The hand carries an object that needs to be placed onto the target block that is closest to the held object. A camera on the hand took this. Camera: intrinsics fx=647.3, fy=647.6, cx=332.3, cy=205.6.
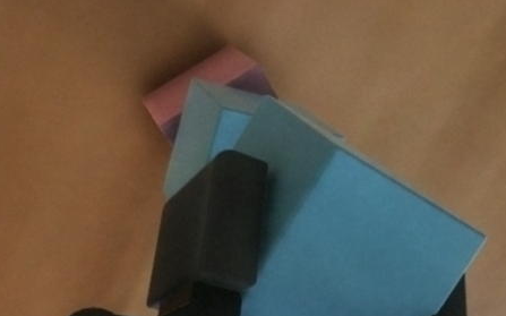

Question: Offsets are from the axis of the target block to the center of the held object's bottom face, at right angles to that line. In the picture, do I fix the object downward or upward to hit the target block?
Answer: Fix it downward in the picture.

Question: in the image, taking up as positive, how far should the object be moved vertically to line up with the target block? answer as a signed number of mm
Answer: -8 mm

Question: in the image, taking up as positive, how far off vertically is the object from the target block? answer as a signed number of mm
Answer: +8 mm

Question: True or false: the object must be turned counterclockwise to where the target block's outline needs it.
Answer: True

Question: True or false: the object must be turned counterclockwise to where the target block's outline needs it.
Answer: True

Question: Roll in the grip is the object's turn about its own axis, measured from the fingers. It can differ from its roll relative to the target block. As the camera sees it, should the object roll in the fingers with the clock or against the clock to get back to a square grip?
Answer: against the clock

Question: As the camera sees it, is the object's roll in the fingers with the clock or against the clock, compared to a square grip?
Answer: with the clock

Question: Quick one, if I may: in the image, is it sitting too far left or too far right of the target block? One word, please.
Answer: left

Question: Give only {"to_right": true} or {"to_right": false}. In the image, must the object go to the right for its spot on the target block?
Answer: {"to_right": true}
